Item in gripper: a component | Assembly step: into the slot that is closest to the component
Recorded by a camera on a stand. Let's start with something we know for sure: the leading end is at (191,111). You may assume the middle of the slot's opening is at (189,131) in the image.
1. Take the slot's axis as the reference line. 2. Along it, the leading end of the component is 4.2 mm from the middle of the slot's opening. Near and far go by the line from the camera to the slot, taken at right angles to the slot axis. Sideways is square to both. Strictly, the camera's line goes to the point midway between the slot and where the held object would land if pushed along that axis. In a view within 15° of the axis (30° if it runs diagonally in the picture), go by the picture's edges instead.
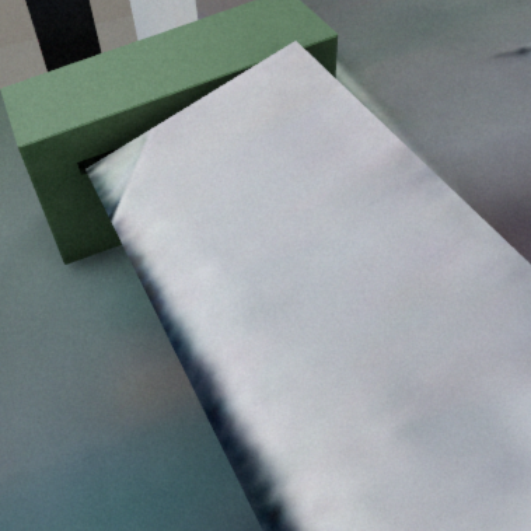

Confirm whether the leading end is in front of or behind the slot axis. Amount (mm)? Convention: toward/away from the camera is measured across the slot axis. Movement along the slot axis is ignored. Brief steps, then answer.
Leading end at (191,111), slot at (189,131)
Gap along the axis ≈ 4.2 mm
Pushed straight in, it lands at (186,104)
Its miss has a component of 23.9 px toward the viewer
Scale that way ≈ 2.2 px/mm
Offset = 23.9 / 2.2 = 10.9 mm
=> in front, 10.9 mm
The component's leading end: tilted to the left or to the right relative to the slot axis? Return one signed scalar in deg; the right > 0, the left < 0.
-2
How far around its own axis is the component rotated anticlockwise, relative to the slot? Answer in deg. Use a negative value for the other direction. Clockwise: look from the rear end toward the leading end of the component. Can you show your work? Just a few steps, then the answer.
Across its leading end, its midline runs from (89,173) to (296,47)
Matched to the slot, that would run from (80,154) to (299,69)
So it's rolled about 14° anticlockwise
=> 14
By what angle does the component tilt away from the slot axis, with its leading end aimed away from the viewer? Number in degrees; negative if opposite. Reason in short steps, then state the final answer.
If it were straight, the component would be seen about 42° from end-on
It's seen about 45° from end-on
Its rear end leans 45 - 42 = 3° away from the viewer, so its leading end points toward the viewer
=> -3
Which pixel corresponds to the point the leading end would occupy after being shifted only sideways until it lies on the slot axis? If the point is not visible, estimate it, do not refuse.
(193,138)
